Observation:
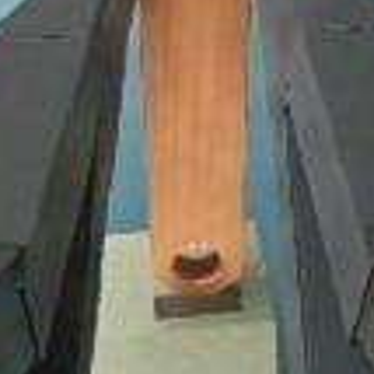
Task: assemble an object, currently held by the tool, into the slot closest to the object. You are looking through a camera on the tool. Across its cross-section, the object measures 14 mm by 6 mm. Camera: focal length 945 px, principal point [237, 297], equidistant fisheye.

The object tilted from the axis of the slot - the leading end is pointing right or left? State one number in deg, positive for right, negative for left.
-4
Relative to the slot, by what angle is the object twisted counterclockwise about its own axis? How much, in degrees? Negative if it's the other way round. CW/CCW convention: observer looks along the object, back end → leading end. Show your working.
Across its leading end, its midline runs from [170, 282] to [223, 281]
Matched to the slot, that would run from [170, 283] to [223, 280]
So it's rolled about 2° clockwise
So: -2
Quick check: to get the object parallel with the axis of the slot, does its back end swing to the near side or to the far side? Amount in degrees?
Far side, 11°
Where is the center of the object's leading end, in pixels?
[196, 282]
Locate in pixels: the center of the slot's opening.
[198, 303]
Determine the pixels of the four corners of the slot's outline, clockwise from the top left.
[153, 296], [241, 287], [245, 311], [154, 320]
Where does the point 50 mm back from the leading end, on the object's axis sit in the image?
[194, 16]
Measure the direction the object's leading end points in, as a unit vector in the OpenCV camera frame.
[-0.02, 0.67, 0.74]
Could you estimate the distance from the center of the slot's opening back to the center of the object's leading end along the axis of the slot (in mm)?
2.4 mm
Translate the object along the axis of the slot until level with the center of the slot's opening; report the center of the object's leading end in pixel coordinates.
[198, 294]
